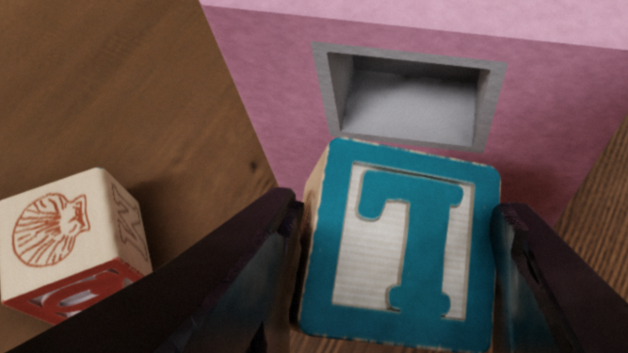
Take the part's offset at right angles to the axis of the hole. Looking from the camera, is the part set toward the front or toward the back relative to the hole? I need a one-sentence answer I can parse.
It is set toward the front.

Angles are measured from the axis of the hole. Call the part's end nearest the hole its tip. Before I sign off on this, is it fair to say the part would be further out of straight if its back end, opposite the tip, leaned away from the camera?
Yes

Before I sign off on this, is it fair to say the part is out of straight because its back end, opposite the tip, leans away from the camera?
Yes
